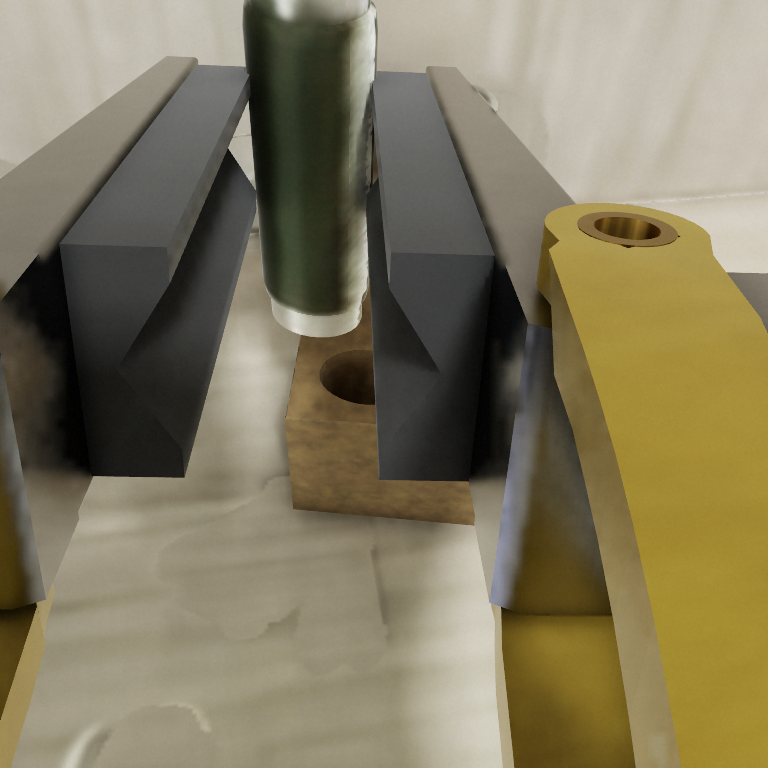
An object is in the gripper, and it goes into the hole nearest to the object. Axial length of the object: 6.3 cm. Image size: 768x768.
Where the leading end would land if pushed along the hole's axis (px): (320, 402)
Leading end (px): (317, 312)
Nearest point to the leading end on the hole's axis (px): (367, 285)
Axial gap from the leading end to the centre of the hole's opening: 25.7 mm

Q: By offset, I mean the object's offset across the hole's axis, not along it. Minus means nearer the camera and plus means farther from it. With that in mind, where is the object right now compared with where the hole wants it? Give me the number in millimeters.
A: -6.4 mm

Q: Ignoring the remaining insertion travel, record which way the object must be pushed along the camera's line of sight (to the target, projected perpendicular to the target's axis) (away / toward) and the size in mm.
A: Away, 6.4 mm

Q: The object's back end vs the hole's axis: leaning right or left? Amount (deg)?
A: 0°

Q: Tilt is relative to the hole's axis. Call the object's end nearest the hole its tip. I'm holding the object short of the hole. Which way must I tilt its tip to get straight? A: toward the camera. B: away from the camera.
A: B

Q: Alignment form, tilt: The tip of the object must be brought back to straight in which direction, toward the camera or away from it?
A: The tip must be brought back 2° away from the camera.
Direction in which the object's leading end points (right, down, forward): [-0.04, 0.64, 0.76]
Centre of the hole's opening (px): (365, 376)
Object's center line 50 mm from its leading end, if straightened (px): (307, 44)
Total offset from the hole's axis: 10.8 mm
